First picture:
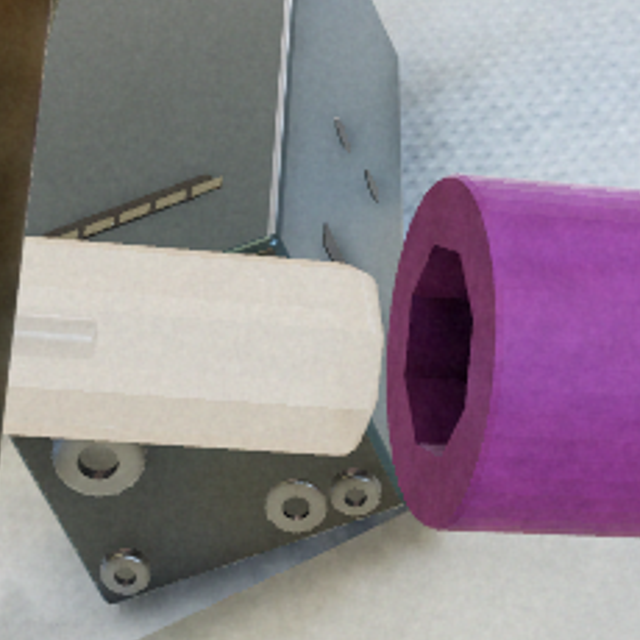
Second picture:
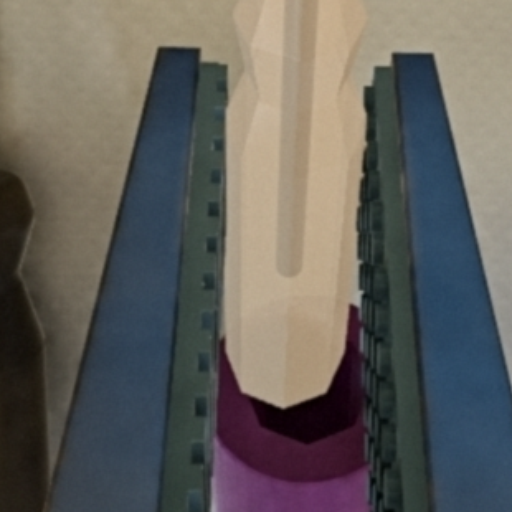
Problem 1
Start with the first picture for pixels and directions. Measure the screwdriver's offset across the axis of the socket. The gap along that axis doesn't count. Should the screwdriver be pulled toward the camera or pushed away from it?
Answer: pushed
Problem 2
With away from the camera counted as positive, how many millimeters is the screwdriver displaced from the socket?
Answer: -3.0 mm
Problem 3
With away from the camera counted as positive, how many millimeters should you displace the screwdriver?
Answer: 3.0 mm
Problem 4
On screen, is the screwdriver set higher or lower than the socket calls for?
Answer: lower
